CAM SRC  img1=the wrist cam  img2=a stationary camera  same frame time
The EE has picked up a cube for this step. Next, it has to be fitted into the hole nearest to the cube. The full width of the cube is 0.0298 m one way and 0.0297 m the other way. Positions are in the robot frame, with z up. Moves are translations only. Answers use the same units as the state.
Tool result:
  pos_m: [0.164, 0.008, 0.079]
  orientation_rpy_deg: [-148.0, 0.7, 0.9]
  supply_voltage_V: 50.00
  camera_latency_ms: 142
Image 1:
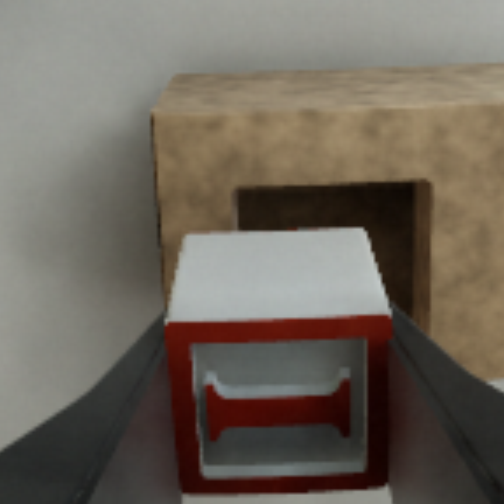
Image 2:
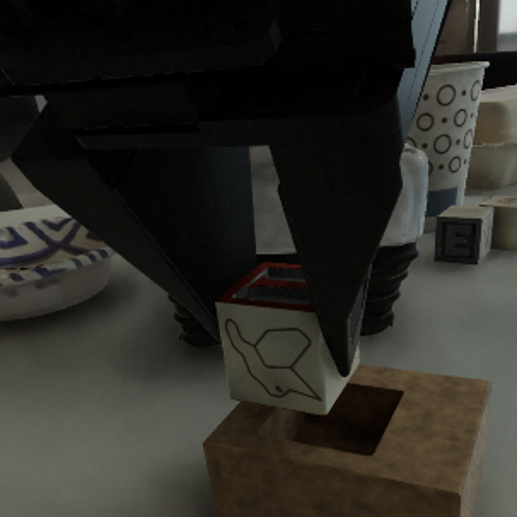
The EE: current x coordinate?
0.164
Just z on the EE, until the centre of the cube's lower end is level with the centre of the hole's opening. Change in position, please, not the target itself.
[0.000, 0.000, -0.010]
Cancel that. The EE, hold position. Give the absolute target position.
[0.164, 0.008, 0.079]
